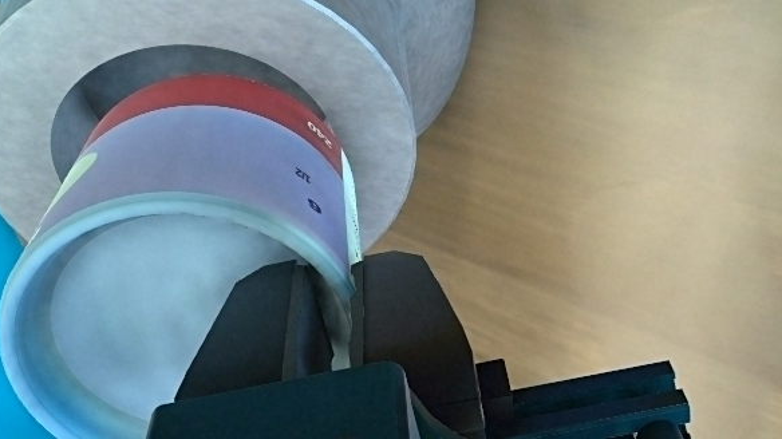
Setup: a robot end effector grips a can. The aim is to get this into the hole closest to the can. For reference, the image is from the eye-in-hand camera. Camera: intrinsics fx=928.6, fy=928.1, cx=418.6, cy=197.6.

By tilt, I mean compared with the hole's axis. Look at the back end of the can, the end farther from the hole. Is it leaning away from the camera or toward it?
Toward it

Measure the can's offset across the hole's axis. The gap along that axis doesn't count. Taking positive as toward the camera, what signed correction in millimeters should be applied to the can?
+3.3 mm

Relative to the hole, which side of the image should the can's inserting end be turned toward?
Left

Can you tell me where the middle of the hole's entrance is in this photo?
x=198, y=161

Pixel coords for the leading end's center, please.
x=219, y=198

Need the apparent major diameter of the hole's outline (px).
289

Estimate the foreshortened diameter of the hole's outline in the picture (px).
210

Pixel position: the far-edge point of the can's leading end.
x=204, y=306

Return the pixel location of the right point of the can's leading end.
x=353, y=217

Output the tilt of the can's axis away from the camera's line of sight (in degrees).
31

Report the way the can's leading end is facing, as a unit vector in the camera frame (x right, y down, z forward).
[-0.08, -0.51, 0.86]

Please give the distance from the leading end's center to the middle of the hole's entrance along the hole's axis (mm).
8.3

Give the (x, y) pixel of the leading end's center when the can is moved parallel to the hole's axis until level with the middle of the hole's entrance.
x=221, y=175

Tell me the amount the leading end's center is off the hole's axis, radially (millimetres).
6.6
